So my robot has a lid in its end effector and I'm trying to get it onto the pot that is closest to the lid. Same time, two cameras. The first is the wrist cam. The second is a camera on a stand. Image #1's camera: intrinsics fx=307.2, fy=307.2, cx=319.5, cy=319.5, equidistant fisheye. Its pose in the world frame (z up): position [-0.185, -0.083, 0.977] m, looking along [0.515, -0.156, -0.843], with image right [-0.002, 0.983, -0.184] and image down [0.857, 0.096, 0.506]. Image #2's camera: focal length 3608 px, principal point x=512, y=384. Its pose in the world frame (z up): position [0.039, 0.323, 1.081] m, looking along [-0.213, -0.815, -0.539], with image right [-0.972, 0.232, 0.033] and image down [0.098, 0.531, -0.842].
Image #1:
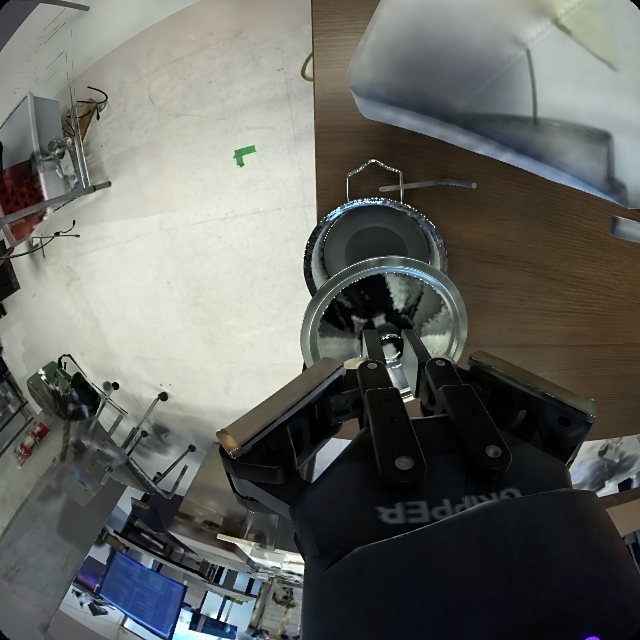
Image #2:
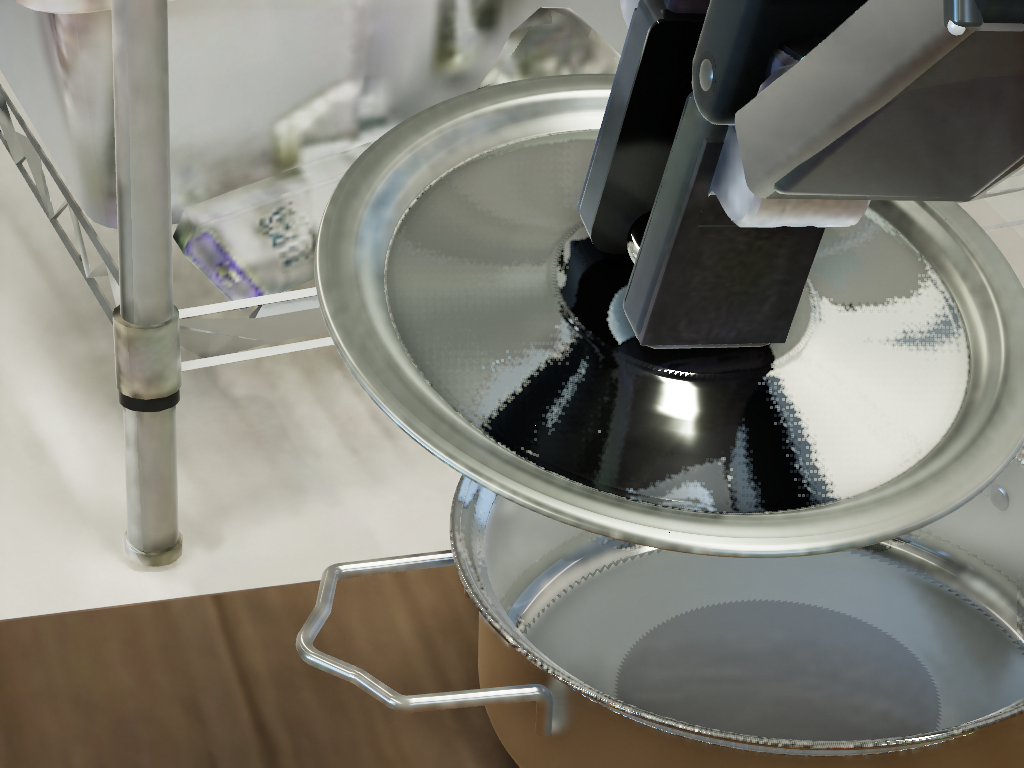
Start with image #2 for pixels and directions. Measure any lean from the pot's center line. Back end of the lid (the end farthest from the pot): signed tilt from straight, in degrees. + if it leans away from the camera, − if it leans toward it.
-7°
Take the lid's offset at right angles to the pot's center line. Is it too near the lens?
Yes
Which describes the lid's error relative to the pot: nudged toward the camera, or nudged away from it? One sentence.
It's nudged toward the camera.
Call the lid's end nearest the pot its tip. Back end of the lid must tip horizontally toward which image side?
Left
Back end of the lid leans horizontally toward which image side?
Right
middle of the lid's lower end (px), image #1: x=386, y=338
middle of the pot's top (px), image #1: x=375, y=271
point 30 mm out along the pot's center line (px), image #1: x=374, y=290
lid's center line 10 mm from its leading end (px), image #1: x=389, y=347
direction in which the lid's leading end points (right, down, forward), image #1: [0.02, -0.44, 0.90]
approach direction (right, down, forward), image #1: [0.18, -0.51, 0.84]
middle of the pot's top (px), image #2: x=792, y=530
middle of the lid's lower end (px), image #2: x=678, y=312
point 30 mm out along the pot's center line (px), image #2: x=809, y=355
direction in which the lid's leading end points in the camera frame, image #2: [-0.16, 0.75, 0.64]
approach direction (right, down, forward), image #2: [-0.03, 0.84, 0.54]
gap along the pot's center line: 45.3 mm
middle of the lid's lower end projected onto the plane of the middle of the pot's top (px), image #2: x=659, y=586
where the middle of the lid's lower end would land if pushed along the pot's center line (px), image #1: x=386, y=302
